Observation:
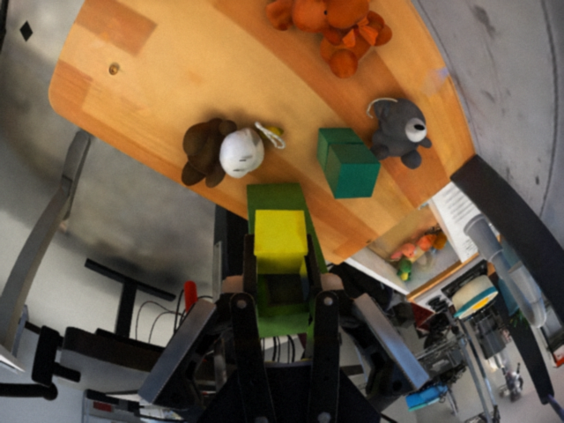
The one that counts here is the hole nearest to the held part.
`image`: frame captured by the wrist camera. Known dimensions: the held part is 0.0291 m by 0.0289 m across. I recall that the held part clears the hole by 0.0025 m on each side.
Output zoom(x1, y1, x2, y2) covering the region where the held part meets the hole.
zoom(210, 190, 360, 340)
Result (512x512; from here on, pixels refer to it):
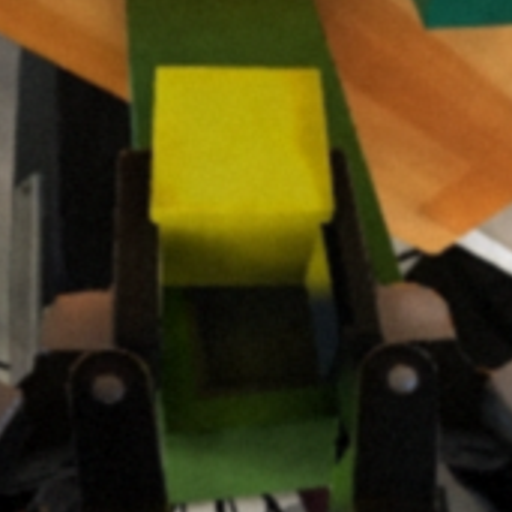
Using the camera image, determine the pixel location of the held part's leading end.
(232, 218)
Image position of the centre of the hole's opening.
(284, 300)
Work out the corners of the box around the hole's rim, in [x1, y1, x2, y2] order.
[184, 221, 392, 390]
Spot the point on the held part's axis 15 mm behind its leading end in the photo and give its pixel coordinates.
(236, 178)
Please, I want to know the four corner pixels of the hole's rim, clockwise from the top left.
(184, 235), (351, 221), (392, 368), (205, 390)
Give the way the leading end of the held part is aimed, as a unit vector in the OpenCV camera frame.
[-0.06, 0.62, 0.78]
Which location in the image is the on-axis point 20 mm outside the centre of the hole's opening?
(296, 239)
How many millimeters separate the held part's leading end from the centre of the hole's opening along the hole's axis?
4.5 mm
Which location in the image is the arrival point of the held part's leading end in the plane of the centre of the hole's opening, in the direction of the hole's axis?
(231, 232)
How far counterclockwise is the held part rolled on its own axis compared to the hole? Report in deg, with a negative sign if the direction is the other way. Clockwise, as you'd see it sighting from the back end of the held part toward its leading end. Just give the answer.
-6
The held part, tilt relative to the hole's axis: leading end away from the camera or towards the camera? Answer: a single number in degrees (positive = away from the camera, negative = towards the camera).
9
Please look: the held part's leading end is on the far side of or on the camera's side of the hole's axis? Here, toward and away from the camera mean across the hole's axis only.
Far side
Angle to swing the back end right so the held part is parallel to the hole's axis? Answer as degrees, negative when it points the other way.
-1
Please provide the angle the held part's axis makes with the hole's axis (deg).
9
